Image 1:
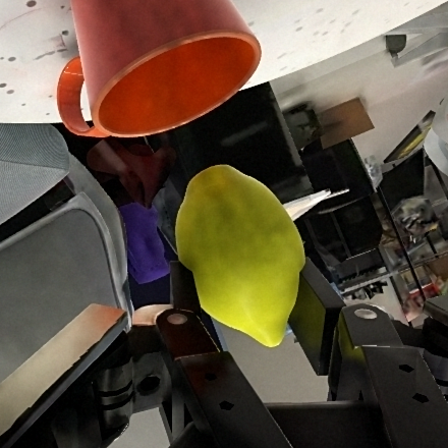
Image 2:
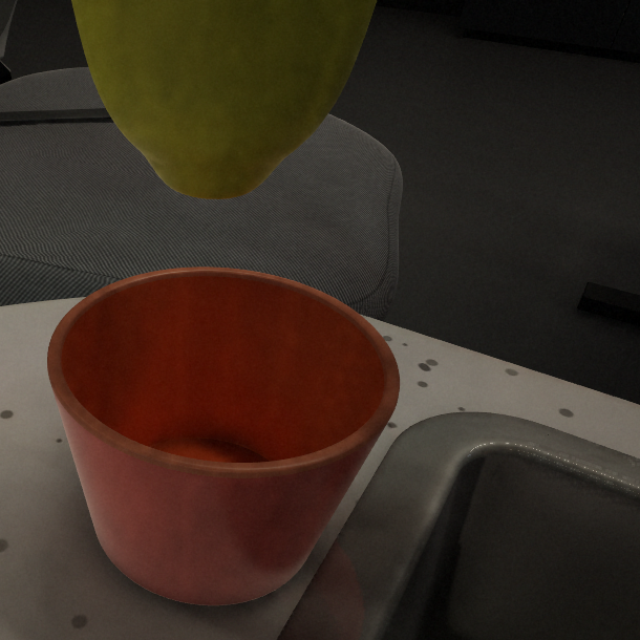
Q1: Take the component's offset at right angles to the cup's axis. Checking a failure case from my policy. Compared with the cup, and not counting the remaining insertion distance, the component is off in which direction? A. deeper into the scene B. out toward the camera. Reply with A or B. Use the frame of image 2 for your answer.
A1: A

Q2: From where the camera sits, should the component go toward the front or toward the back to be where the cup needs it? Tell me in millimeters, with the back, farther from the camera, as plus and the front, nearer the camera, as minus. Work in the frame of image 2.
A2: -2 mm

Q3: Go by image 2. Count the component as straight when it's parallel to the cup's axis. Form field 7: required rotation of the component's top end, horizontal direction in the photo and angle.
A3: Right, 3°

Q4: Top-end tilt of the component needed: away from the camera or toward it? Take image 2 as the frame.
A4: The top end needs tilting 3° toward the camera.

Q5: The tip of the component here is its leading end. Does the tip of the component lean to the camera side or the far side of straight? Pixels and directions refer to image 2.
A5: It leans to the camera side, by 3°.

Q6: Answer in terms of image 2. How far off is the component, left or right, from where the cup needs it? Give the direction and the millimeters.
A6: 4 mm left
